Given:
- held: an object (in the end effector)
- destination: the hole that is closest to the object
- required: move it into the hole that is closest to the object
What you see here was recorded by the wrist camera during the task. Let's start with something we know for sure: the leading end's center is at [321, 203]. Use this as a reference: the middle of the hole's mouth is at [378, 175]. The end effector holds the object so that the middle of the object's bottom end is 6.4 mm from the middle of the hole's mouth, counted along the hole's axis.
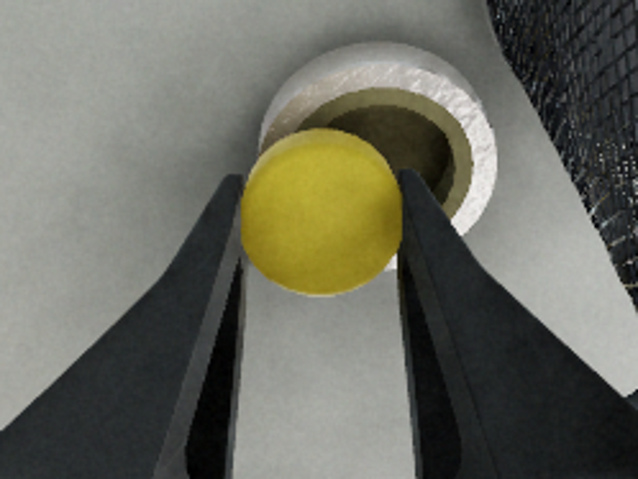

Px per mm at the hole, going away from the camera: 4.4
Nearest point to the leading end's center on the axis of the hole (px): [380, 192]
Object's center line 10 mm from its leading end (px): [321, 219]
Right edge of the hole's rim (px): [455, 168]
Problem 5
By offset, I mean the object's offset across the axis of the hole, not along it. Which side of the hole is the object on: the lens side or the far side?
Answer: the far side
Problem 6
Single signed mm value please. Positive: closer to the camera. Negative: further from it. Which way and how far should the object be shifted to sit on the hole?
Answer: 1.5
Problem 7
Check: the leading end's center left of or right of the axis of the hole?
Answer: Left
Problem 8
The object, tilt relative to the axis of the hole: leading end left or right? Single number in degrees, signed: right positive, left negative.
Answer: -1
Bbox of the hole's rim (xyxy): [300, 105, 455, 238]
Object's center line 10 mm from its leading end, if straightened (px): [321, 232]
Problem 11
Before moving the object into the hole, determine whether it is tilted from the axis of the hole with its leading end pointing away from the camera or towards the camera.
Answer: Away
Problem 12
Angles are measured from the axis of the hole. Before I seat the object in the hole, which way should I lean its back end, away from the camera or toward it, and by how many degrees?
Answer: Away from the camera, by 15 degrees.
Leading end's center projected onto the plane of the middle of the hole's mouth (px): [321, 186]
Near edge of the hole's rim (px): [374, 105]
